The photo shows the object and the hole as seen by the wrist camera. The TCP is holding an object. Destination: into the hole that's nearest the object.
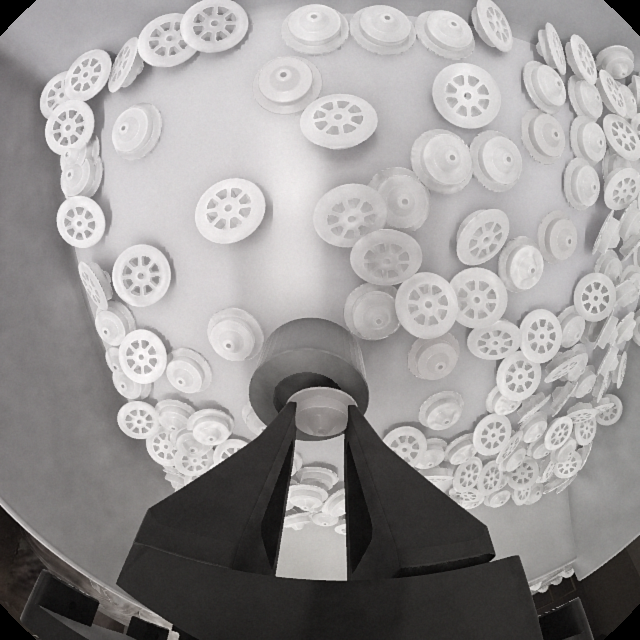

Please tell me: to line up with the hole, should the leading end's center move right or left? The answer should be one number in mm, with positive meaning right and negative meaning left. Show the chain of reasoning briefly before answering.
Leading end at (321, 407), hole at (308, 401)
Gap along the axis ≈ 3.8 mm
Pushed straight in, it lands at (322, 401)
Its miss has a component of 13.7 px right
Scale that way ≈ 2.44 px/mm
Offset = 13.7 / 2.44 = 5.6 mm
Answer: -5.6
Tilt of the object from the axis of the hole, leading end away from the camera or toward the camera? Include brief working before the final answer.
Leading end at (321, 407)
10 mm back along its center line: (320, 428)
If it were straight, that would be at (321, 425)
The difference has a component of 3.9 px away from the camera
At about 1.84 px/mm, that's 3.9 / 1.84 = 2.1 mm
Its tail end leans asin(2.1 / 10) = 12° that way, so its leading end points toward the camera
Answer: toward
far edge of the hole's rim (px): (307, 426)
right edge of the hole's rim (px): (344, 403)
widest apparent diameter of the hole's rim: 72 px
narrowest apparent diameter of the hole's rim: 54 px
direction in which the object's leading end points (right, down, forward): [0.04, -0.60, 0.80]
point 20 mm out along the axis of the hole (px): (305, 437)
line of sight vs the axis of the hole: 40 degrees
